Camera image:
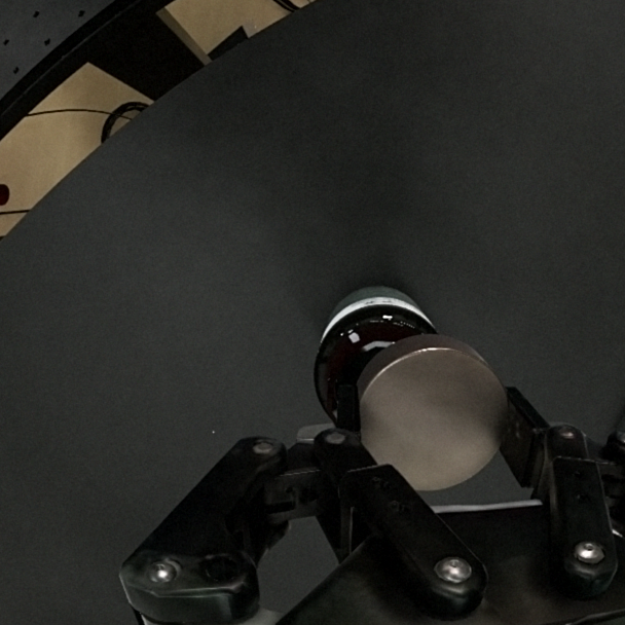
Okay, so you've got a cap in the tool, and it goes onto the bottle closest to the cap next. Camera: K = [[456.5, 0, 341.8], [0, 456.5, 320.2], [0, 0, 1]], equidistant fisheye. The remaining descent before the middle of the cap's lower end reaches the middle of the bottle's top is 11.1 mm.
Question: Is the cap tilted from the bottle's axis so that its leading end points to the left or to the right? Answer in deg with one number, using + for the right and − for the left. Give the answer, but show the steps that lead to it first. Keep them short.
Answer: Leading end at (425, 404)
10 mm back along its center line: (429, 415)
If it were straight, that would be at (428, 414)
The difference has a component of 0.6 px to the right
At about 2.83 px/mm, that's 0.6 / 2.83 = 0.2 mm
Its tail end leans asin(0.2 / 10) = 1° that way, so its leading end points to the left
So: -1
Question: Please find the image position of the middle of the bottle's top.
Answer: (386, 399)
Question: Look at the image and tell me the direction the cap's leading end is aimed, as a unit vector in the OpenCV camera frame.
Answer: [0.00, -0.23, 0.97]
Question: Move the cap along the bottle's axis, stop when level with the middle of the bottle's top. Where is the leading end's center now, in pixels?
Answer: (421, 393)
